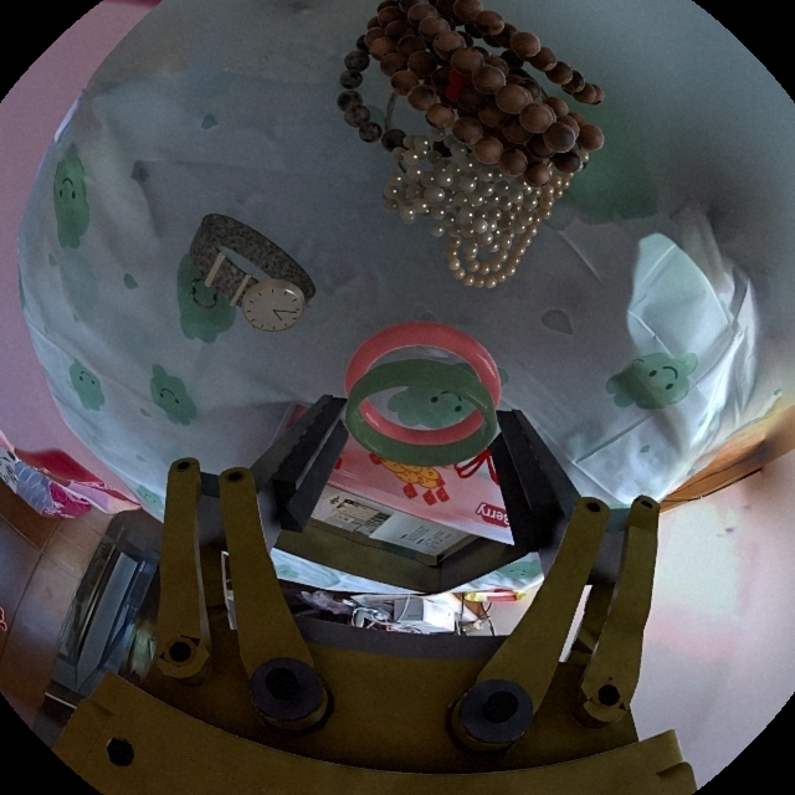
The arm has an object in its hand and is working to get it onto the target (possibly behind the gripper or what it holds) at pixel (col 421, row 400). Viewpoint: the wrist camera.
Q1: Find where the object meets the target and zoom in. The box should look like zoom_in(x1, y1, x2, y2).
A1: zoom_in(270, 280, 580, 590)
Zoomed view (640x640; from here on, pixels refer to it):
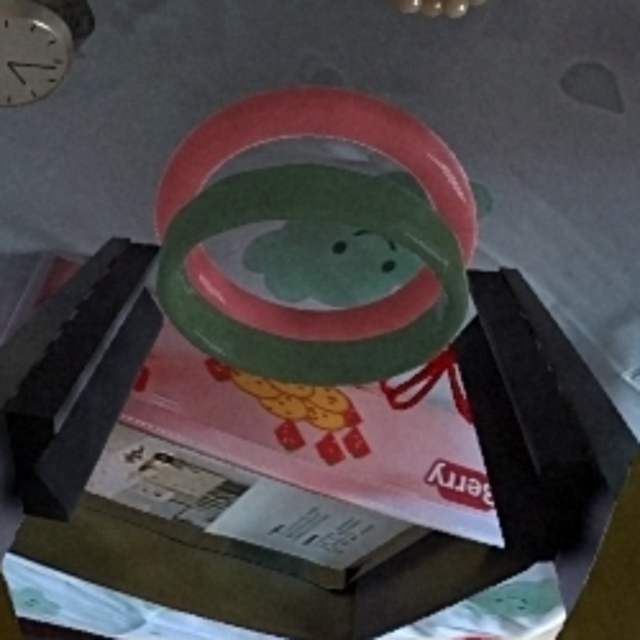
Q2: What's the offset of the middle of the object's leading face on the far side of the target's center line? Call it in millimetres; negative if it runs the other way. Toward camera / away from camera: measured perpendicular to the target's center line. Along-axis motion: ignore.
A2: -10.5
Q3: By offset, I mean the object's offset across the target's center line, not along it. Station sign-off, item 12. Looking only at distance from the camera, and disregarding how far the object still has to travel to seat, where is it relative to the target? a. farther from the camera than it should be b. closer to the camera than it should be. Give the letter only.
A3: b
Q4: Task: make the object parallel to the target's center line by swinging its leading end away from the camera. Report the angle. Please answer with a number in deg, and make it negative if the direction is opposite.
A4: 10
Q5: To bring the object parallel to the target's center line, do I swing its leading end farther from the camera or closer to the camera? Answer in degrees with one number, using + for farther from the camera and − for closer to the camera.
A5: 10
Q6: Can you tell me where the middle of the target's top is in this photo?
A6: (313, 250)
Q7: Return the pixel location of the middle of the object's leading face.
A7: (313, 268)
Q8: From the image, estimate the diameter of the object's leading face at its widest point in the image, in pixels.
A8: 297 px
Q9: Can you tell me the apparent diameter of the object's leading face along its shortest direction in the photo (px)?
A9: 185 px
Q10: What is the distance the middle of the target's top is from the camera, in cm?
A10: 18.1 cm
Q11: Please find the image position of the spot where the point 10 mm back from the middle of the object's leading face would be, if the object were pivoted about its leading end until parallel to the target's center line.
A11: (310, 299)
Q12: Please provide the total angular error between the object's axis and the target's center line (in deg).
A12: 10°
